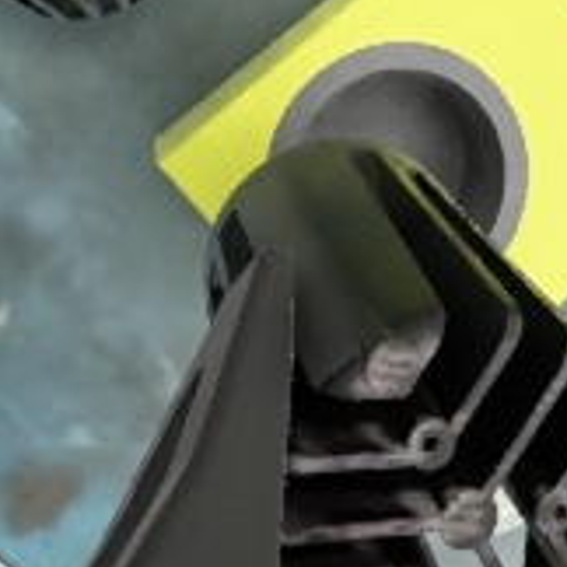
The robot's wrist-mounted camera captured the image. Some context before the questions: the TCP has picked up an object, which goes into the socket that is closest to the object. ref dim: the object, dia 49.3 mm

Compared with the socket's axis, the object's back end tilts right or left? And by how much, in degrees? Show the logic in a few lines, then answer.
Leading end at (336, 265)
50 mm back along its center line: (405, 398)
If it were straight, that would be at (419, 361)
The difference has a component of 13.3 px left
At about 7.28 px/mm, that's 13.3 / 7.28 = 1.8 mm
Its back end leans asin(1.8 / 50) = 2° that way, so its leading end points right
=> Left, 2°

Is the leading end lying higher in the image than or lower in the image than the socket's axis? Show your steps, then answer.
Leading end at (336, 265), socket at (402, 179)
Gap along the axis ≈ 25.8 mm
Pushed straight in, it lands at (310, 236)
Its miss has a component of 51.1 px down in the image
Scale that way ≈ 4.48 px/mm
Offset = 51.1 / 4.48 = 11.4 mm
=> Lower

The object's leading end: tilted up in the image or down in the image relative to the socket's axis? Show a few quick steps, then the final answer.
Leading end at (336, 265)
50 mm back along its center line: (405, 398)
If it were straight, that would be at (419, 361)
The difference has a component of 36.4 px down in the image
At about 7.51 px/mm, that's 36.4 / 7.51 = 4.8 mm
Its back end leans asin(4.8 / 50) = 6° that way, so its leading end points up in the image
=> Up

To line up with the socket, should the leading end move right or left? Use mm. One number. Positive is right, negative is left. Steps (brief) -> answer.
Leading end at (336, 265), socket at (402, 179)
Gap along the axis ≈ 25.8 mm
Pushed straight in, it lands at (310, 236)
Its miss has a component of 92.8 px left
Scale that way ≈ 4.38 px/mm
Offset = 92.8 / 4.38 = 21.2 mm
=> 21.2
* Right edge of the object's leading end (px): (459, 258)
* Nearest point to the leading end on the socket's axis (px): (441, 200)
